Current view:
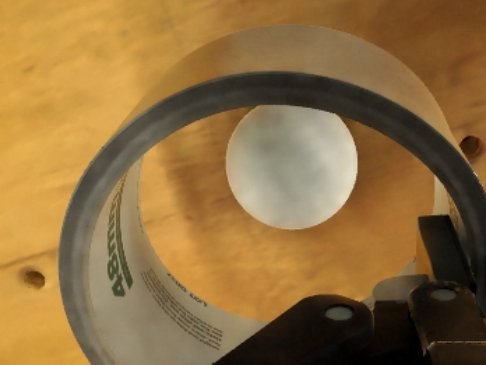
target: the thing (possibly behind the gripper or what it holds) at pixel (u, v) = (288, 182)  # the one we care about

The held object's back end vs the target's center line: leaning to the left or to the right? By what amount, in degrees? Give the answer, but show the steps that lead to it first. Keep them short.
Leading end at (285, 196)
30 mm back along its center line: (279, 246)
If it were straight, that would be at (278, 237)
The difference has a component of 2.8 px to the right
At about 4.39 px/mm, that's 2.8 / 4.39 = 0.6 mm
Its back end leans asin(0.6 / 30) = 1° that way, so its leading end points to the left
=> Right, 1 degree
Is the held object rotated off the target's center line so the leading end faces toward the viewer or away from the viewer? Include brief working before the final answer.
If it were straight, the held object would be seen about 18° from end-on
It's seen about 23° from end-on
Its back end leans 23 - 18 = 5° away from the viewer, so its leading end points toward the viewer
=> Toward
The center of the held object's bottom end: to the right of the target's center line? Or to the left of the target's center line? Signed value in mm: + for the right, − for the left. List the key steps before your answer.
Leading end at (285, 196), target at (288, 182)
Gap along the axis ≈ 11.3 mm
Pushed straight on, it lands at (287, 183)
Its miss has a component of 0.7 px to the left
Scale that way ≈ 3.59 px/mm
Offset = 0.7 / 3.59 = 0.2 mm
=> -0.2
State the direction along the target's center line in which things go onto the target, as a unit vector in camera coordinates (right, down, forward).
[-0.01, -0.38, 0.93]
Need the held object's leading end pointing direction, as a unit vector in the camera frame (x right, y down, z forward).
[-0.01, -0.45, 0.89]
